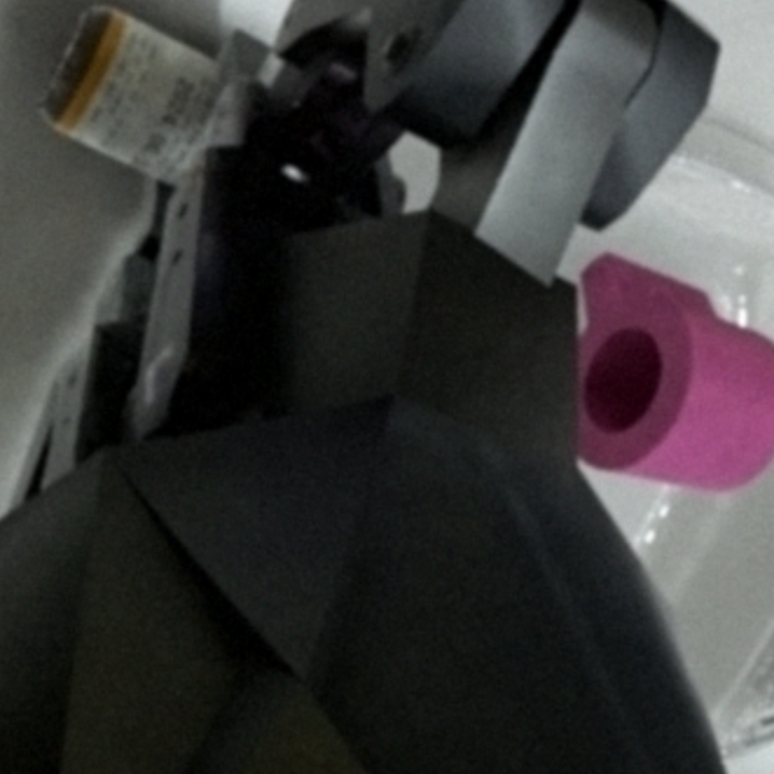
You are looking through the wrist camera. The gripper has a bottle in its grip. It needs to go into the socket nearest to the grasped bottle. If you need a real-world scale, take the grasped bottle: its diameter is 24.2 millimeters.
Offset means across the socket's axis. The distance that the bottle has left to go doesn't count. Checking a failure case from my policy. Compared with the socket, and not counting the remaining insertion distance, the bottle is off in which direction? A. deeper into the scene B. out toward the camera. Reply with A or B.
A
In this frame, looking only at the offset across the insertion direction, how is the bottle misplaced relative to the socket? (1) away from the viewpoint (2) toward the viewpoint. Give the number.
1
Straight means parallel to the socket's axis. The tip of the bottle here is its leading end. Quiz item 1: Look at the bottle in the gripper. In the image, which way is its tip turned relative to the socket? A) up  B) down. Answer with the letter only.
B
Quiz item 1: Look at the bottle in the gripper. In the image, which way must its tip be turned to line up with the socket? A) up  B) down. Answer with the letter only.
A
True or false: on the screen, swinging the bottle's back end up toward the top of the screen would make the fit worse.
True
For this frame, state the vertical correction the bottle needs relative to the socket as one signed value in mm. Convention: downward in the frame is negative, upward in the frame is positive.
-16.3 mm
